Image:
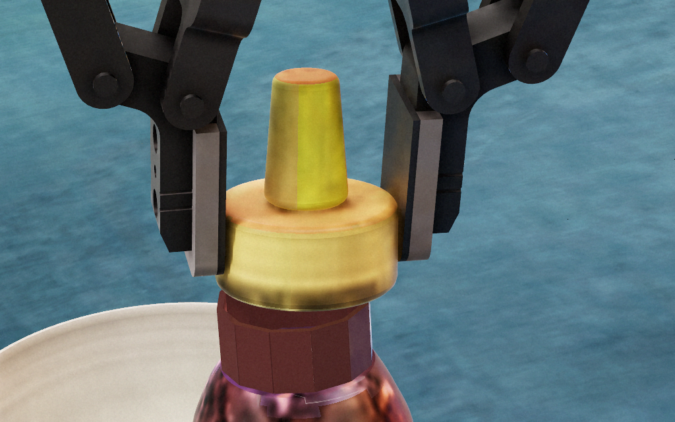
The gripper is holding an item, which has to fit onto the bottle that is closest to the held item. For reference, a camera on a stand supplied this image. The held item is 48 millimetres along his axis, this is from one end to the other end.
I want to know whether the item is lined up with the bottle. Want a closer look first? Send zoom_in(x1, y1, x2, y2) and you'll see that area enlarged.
zoom_in(150, 0, 520, 370)
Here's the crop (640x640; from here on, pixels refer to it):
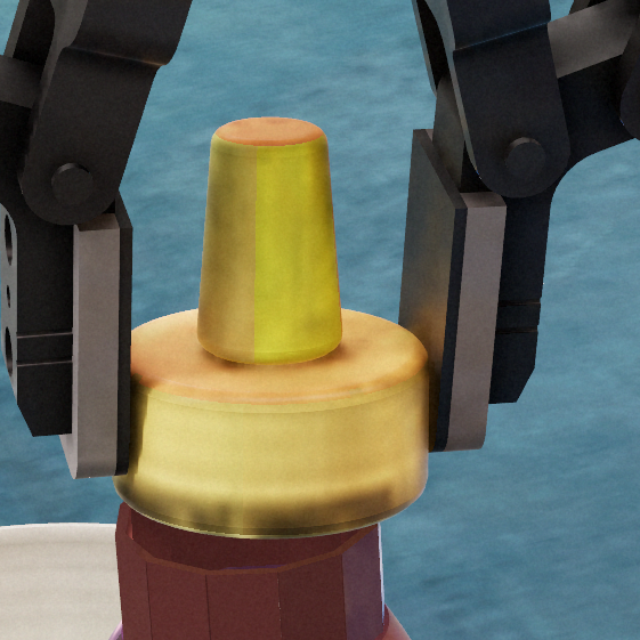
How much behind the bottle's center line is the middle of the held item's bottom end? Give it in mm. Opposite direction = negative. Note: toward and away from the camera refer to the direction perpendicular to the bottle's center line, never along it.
-2.9
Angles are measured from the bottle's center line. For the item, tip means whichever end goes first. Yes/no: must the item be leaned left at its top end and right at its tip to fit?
yes
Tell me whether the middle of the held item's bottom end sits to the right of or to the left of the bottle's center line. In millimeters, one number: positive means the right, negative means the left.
3.2
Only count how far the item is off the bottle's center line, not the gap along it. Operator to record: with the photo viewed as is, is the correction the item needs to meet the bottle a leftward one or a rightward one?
Leftward
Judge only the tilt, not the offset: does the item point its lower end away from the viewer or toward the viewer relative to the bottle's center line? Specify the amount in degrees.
Toward, 5 degrees
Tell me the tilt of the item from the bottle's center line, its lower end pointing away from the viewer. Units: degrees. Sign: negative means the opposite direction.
-5
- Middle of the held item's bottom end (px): (270, 487)
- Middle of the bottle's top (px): (247, 514)
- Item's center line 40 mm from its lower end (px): (269, 189)
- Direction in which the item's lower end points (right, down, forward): [0.00, 0.95, 0.31]
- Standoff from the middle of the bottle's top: 5.1 mm
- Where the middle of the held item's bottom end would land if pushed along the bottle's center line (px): (272, 522)
